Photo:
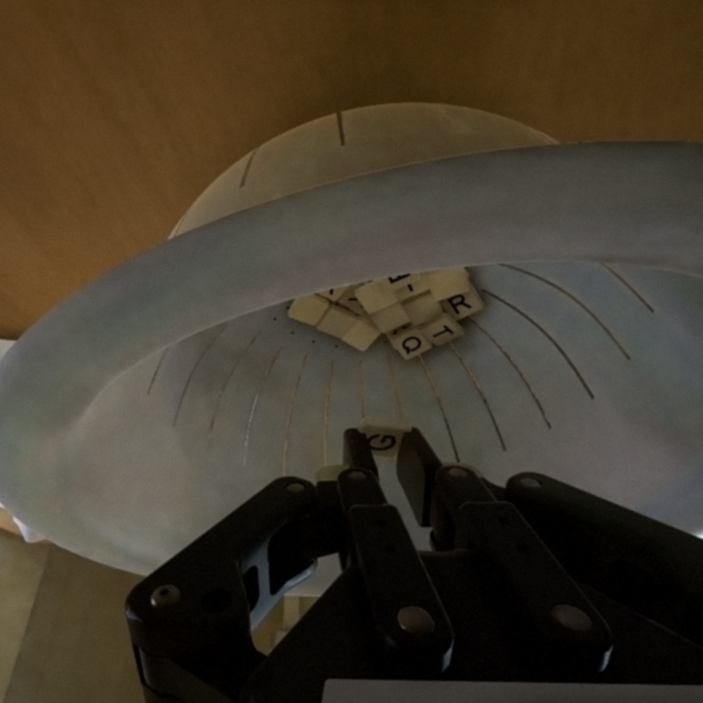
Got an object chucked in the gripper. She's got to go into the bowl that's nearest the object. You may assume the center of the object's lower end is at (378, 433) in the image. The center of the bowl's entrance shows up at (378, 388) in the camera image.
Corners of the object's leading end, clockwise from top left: (363, 415), (411, 420), (393, 449), (348, 444)
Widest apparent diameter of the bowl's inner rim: 535 px
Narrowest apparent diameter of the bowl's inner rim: 332 px
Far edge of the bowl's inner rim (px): (390, 483)
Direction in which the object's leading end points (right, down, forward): [-0.01, -0.76, 0.65]
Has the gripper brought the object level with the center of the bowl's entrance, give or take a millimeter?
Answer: No
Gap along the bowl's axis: 29.9 mm
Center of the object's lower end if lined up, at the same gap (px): (386, 446)
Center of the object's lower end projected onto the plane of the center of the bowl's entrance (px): (371, 373)
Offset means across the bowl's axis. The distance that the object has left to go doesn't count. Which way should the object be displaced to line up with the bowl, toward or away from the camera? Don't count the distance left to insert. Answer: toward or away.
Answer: away
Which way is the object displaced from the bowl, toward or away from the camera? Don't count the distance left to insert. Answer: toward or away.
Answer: toward
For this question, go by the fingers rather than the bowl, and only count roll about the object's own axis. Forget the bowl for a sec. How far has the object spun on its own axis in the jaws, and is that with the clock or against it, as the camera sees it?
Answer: 12.2 degrees with the clock
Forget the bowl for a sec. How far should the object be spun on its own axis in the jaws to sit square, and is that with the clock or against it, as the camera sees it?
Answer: 12.2 degrees against the clock
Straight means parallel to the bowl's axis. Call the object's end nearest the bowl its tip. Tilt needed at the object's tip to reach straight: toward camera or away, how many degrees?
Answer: Toward, 6.1°
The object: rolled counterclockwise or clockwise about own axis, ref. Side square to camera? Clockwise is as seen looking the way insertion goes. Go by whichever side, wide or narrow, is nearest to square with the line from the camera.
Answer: Clockwise
